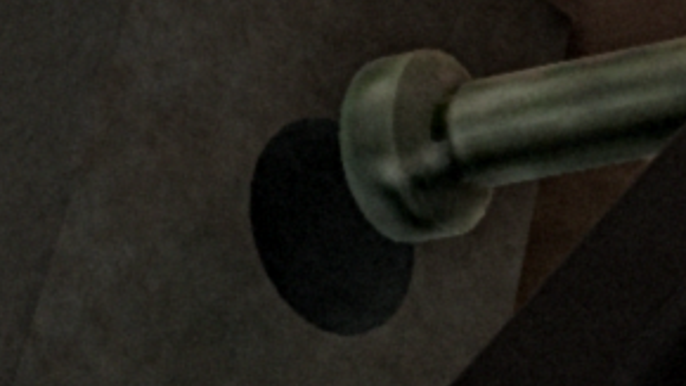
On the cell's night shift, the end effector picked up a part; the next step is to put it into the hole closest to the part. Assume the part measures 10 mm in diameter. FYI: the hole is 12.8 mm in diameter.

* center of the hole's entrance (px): [334, 225]
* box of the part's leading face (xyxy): [327, 61, 434, 244]
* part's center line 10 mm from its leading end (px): [539, 122]
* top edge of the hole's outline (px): [298, 119]
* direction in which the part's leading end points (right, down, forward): [-0.88, 0.18, 0.43]
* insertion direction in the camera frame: [-0.77, 0.27, 0.57]
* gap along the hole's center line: 9.9 mm
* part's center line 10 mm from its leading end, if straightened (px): [516, 105]
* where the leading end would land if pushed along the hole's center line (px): [259, 196]
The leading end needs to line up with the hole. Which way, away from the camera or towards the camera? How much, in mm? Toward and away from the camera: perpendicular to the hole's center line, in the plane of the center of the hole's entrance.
away, 4.9 mm
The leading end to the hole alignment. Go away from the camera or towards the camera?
away
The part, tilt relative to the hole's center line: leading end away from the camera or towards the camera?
towards
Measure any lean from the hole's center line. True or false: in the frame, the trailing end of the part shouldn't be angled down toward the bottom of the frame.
True
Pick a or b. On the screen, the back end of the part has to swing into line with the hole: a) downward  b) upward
b
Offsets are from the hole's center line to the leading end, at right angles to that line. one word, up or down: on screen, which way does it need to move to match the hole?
down
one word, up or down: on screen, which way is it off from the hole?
up
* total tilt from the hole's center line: 12°
